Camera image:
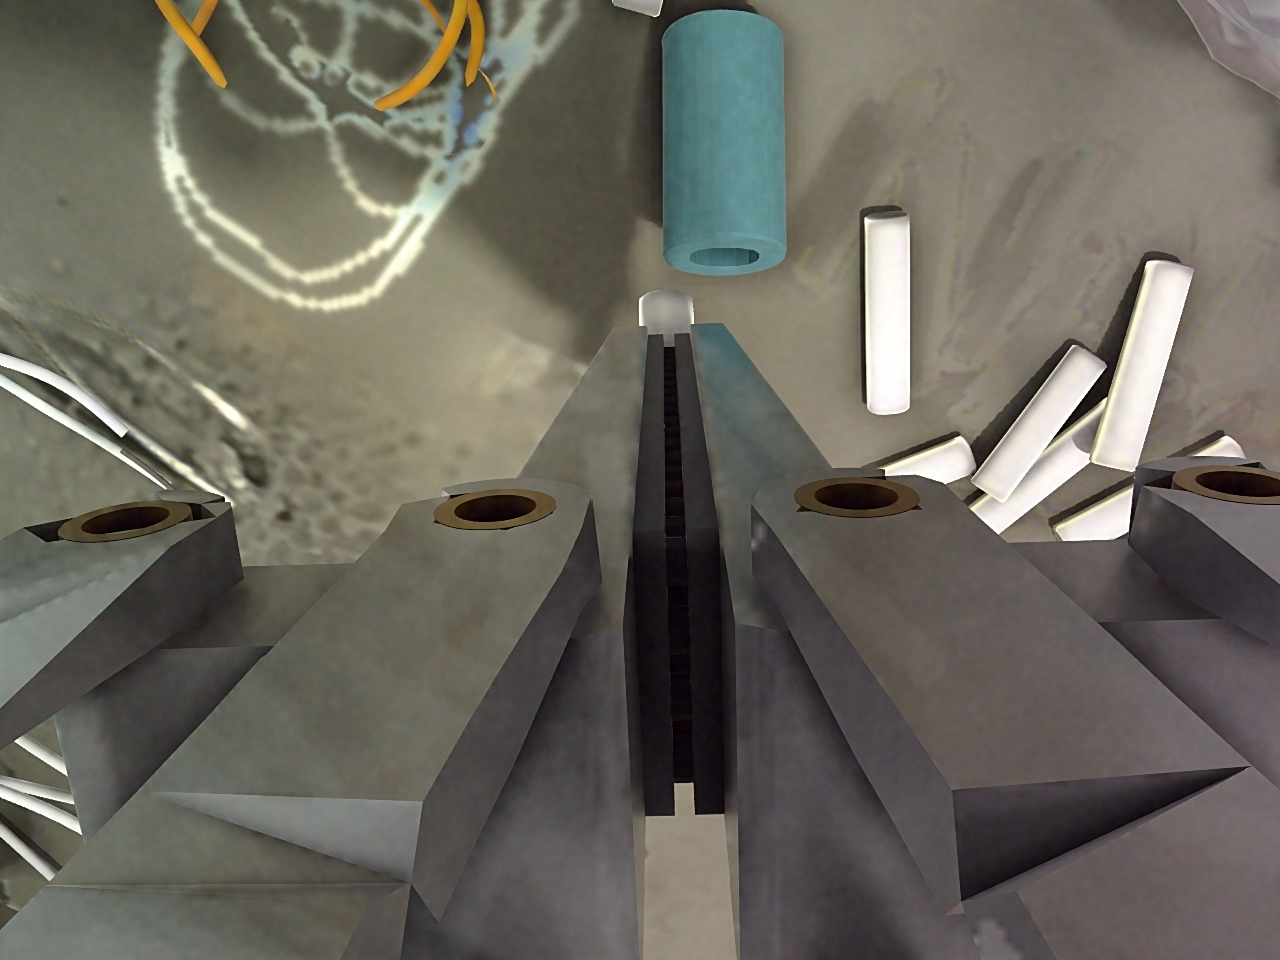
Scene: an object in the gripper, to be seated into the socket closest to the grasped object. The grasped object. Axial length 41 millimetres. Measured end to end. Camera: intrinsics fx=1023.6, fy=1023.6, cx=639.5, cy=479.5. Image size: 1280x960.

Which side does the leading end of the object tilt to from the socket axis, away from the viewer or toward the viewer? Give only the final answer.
Away
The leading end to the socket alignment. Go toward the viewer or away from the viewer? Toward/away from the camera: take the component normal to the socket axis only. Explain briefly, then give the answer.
Leading end at (665, 299), socket at (724, 257)
Gap along the axis ≈ 7.6 mm
Pushed straight in, it lands at (665, 248)
Its miss has a component of 10.0 px toward the viewer
Scale that way ≈ 2.2 px/mm
Offset = 10.0 / 2.2 = 4.5 mm
Answer: Away
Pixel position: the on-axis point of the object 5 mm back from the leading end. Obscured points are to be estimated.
(666, 329)
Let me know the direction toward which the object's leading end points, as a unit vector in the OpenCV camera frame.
[-0.03, -0.94, 0.35]
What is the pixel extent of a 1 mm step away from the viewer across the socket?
2.2
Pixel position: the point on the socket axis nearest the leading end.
(724, 307)
